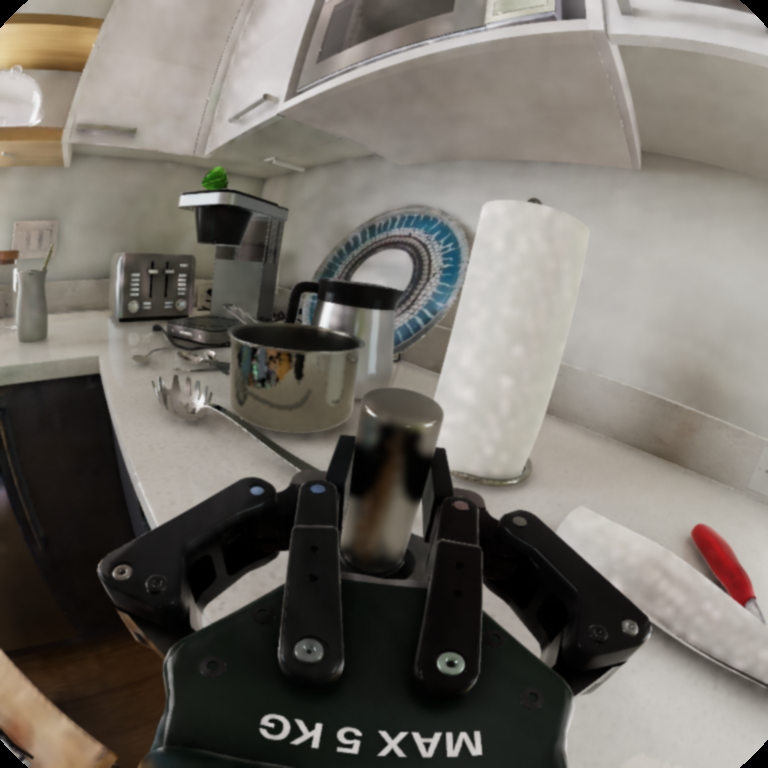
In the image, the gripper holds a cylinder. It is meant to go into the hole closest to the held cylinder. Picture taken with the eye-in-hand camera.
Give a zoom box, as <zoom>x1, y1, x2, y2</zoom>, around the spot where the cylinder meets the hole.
<zoom>250, 360, 520, 630</zoom>
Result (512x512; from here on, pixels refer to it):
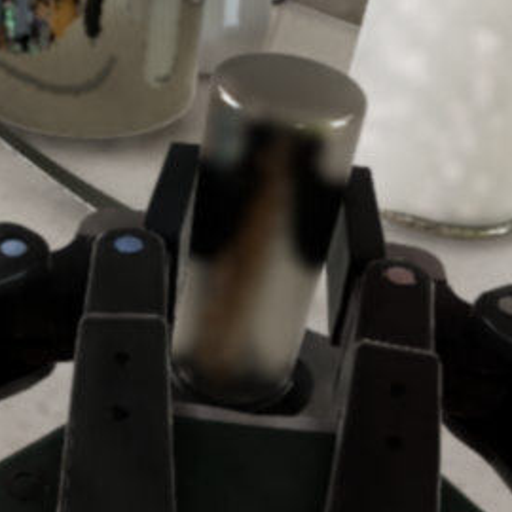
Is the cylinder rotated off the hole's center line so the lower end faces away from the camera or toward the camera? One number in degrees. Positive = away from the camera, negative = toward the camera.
+4.6
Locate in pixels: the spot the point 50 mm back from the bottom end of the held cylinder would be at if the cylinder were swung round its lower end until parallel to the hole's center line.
[262, 202]
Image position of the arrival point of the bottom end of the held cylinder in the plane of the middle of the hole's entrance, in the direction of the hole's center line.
[228, 373]
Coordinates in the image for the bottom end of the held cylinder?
[230, 364]
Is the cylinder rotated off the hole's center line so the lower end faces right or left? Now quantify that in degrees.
left, 0.9°
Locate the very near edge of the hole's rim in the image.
[241, 422]
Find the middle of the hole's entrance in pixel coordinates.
[250, 377]
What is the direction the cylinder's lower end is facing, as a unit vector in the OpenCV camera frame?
[-0.16, 0.92, 0.36]
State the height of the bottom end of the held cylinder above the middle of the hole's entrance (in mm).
3.5 mm
